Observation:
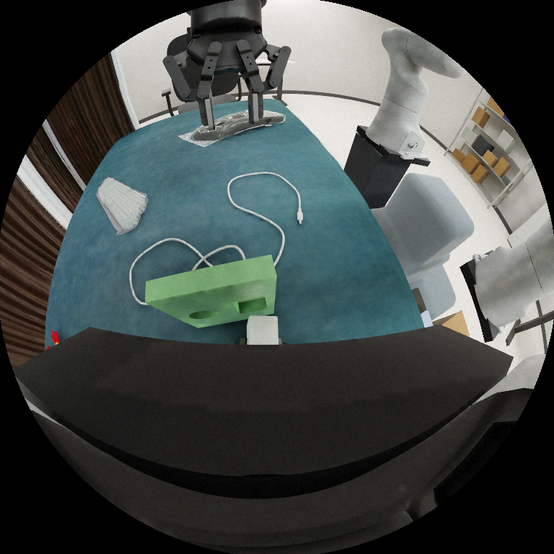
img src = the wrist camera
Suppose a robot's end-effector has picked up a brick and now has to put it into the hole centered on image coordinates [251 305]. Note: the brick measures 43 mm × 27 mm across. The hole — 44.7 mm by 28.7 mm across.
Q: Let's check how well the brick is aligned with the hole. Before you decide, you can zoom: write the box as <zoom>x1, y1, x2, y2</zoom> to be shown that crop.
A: <zoom>190, 260, 290, 360</zoom>
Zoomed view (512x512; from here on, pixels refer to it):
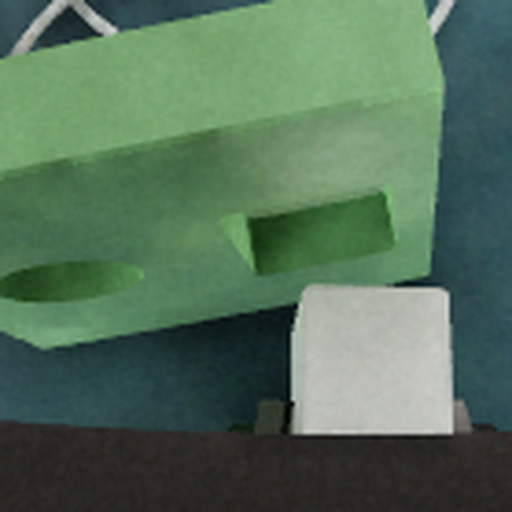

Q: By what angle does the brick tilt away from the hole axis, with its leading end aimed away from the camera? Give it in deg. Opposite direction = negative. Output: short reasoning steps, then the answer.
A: If it were straight, the brick would be seen about 79° from end-on
It's seen about 78° from end-on
Its tail end leans 79 - 78 = 1° toward the camera, so its leading end points away from the camera
Answer: 1

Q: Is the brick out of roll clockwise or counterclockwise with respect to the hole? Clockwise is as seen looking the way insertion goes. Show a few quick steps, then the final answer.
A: Across its leading end, its midline runs from [297, 306] to [429, 309]
Matched to the hole, that would run from [297, 309] to [430, 307]
So it's rolled about 9° clockwise
Answer: clockwise

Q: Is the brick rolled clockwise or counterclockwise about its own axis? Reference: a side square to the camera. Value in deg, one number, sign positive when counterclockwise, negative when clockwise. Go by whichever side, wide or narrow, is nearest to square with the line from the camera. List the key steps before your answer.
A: Across its leading end, its midline runs from [297, 306] to [429, 309]
Square to the camera, that would run from [297, 308] to [430, 308]
So it's rolled about 7° clockwise
Answer: -7

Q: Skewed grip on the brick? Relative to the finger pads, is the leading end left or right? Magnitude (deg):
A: 0°

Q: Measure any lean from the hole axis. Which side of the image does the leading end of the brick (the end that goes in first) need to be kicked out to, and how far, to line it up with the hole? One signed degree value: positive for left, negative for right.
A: 11°

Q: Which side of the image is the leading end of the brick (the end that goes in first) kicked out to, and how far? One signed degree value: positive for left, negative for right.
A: -11°

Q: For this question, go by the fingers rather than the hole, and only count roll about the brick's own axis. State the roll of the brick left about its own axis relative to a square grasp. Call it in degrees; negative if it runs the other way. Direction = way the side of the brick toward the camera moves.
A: -5

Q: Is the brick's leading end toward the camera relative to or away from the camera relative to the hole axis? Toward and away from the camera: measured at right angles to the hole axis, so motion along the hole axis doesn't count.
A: away

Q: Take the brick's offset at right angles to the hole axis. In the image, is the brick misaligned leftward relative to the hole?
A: No

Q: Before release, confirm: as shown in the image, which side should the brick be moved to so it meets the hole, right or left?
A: Left
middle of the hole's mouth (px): [316, 235]
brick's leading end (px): [363, 308]
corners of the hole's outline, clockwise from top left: [216, 217], [392, 182], [396, 249], [257, 277]
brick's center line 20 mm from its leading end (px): [364, 407]
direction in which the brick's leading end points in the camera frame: [-0.03, -0.91, 0.42]
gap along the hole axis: 10.2 mm
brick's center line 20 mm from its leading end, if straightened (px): [384, 405]
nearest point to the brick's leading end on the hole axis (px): [327, 290]
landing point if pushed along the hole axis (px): [353, 260]
